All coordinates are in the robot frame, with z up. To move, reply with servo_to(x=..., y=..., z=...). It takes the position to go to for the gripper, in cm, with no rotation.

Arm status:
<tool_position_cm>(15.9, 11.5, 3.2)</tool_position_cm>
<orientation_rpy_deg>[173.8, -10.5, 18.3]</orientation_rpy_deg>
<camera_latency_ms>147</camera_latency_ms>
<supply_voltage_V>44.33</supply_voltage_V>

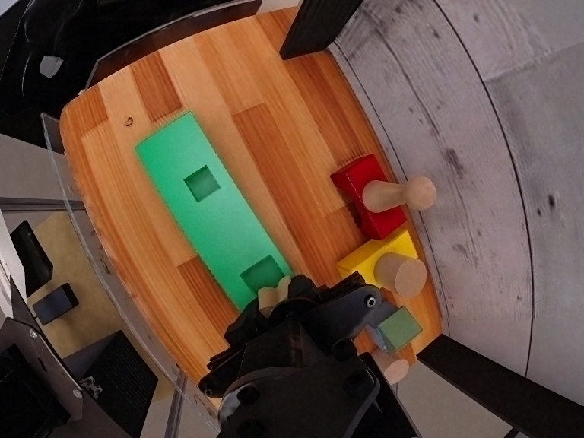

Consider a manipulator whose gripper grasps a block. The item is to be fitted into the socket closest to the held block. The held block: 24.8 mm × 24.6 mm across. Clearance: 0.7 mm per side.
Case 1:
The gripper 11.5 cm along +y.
servo_to(x=15.9, y=23.0, z=3.2)
